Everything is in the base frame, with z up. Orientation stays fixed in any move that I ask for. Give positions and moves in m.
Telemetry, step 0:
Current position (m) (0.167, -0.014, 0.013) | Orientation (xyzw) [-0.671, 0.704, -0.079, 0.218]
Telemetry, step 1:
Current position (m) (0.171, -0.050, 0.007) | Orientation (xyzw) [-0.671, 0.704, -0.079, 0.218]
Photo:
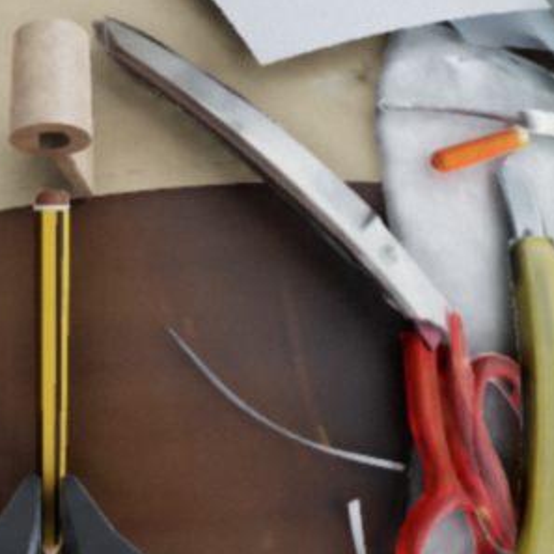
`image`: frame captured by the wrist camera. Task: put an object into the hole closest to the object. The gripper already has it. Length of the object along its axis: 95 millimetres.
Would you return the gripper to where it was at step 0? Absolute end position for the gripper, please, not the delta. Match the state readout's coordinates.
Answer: (0.167, -0.014, 0.013)

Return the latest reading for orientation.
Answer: [-0.671, 0.704, -0.079, 0.218]
